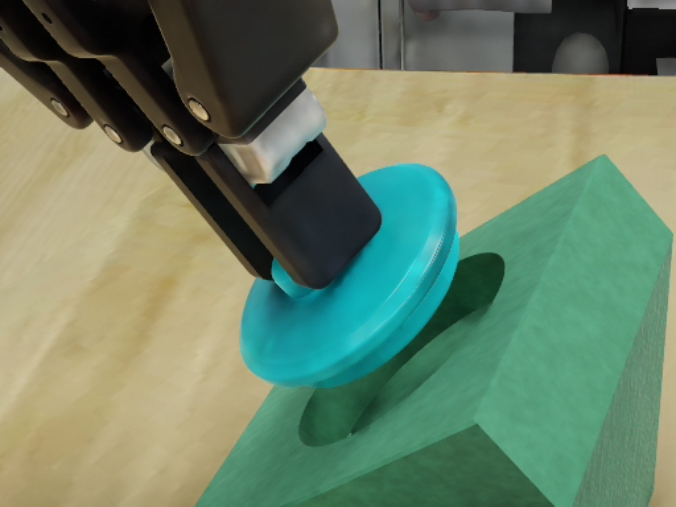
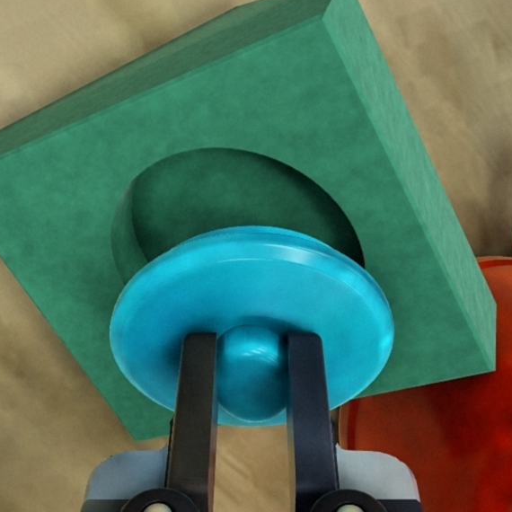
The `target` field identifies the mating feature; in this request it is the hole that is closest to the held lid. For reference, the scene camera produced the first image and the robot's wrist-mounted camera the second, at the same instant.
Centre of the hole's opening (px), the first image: (398, 346)
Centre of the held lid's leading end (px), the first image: (369, 296)
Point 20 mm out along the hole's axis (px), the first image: (338, 281)
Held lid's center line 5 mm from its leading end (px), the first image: (354, 282)
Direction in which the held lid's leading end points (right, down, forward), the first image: [0.64, 0.60, 0.48]
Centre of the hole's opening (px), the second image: (233, 263)
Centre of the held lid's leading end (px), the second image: (250, 307)
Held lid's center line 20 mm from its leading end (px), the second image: (251, 384)
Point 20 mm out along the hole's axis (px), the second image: (207, 318)
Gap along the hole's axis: 14.7 mm
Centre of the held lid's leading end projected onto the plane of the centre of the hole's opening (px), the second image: (267, 267)
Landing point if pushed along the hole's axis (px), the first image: (415, 345)
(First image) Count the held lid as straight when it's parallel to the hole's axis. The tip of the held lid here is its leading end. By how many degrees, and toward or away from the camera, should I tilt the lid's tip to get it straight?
17 degrees, toward the camera.
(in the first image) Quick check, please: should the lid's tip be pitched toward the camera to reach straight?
Yes
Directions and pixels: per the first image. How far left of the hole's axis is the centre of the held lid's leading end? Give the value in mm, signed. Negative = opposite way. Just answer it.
-2.8
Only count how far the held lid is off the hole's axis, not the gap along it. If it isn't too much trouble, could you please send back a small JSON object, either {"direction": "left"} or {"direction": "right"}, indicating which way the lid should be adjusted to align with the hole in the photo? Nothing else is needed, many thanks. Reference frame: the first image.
{"direction": "left"}
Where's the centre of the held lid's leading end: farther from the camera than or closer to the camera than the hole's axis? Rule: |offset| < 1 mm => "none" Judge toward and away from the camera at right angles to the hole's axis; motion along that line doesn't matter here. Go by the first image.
Closer
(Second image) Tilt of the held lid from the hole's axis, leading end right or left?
Left
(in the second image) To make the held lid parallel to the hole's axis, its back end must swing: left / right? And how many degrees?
Left, 17 degrees
